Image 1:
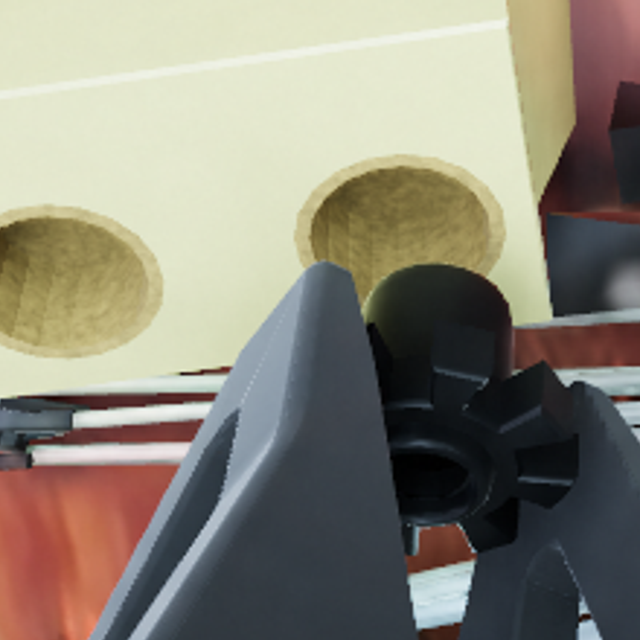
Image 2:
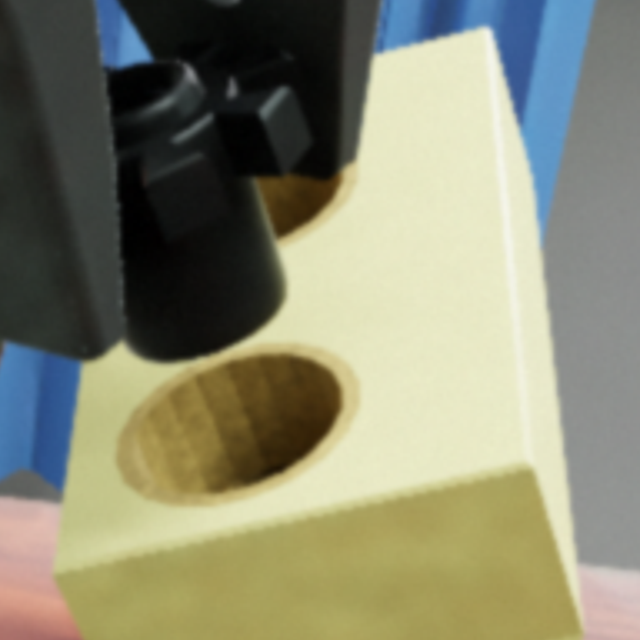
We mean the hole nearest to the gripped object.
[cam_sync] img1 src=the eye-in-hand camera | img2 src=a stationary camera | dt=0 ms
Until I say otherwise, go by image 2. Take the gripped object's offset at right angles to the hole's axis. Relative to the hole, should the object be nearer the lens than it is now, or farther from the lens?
Farther
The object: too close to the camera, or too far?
Too close
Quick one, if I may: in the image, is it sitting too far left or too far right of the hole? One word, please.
right
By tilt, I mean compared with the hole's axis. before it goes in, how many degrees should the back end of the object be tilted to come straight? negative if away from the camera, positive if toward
+8°
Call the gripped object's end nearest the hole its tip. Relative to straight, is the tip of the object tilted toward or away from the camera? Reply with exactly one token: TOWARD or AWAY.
TOWARD
